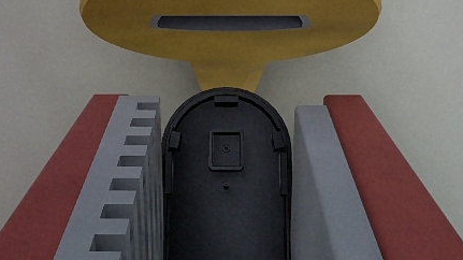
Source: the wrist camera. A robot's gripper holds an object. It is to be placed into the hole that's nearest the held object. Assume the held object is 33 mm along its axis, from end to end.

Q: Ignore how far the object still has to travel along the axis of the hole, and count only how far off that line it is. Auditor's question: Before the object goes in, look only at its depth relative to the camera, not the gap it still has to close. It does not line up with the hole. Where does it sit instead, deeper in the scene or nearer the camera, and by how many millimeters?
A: Deeper in the scene, 4.6 mm
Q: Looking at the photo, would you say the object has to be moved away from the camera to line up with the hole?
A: No
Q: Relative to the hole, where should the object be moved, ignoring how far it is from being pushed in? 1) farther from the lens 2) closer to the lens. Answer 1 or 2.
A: 2
